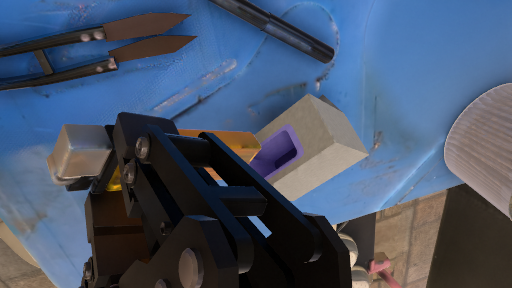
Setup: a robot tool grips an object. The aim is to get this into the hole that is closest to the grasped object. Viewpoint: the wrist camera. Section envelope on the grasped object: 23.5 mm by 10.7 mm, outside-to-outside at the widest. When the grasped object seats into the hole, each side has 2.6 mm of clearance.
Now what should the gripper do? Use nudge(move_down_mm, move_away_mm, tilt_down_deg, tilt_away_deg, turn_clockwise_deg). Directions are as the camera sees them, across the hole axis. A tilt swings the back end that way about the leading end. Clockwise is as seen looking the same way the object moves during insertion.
nudge(-2.4, -1.9, -9, -4, 9)
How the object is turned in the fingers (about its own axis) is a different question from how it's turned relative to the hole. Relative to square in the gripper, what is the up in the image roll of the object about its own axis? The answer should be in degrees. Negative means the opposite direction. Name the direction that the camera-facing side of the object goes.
-7.3
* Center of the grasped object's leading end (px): (245, 155)
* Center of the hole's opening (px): (271, 155)
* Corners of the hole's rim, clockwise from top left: (246, 157), (285, 128), (299, 154), (257, 182)
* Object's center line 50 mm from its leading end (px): (151, 158)
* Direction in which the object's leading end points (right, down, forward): [0.66, 0.00, 0.75]
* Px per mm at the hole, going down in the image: 1.9
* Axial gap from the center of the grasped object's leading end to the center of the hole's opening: 19 mm
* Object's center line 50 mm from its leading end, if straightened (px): (159, 139)
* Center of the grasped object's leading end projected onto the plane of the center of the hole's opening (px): (267, 159)
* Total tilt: 9.4°
